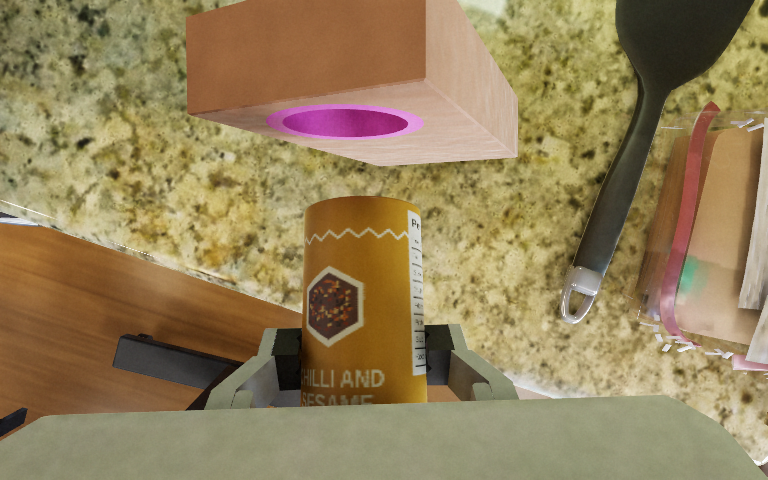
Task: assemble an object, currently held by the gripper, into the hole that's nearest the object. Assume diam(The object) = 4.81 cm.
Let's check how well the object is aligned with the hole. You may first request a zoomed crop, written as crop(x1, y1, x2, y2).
crop(230, 50, 640, 460)
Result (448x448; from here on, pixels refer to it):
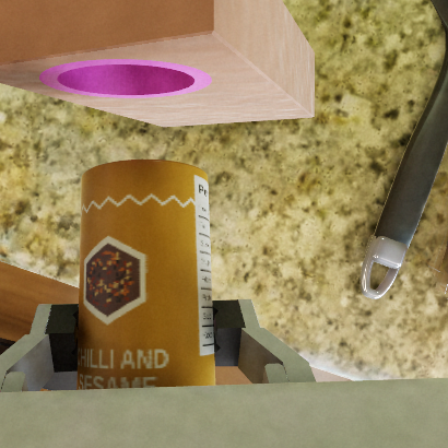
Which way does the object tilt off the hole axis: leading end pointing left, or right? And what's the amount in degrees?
0 deg
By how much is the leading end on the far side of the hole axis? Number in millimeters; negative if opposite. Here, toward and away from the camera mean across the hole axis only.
-0.8
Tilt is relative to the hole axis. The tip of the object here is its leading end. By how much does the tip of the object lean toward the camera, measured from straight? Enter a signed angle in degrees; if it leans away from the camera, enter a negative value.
-15°
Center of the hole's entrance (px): [126, 81]
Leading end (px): [144, 178]
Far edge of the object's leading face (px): [144, 193]
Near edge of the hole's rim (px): [125, 64]
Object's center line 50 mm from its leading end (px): [146, 311]
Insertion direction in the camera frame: [0.00, -1.00, -0.03]
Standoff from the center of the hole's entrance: 36.9 mm
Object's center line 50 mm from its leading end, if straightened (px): [145, 307]
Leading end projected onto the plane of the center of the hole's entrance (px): [144, 81]
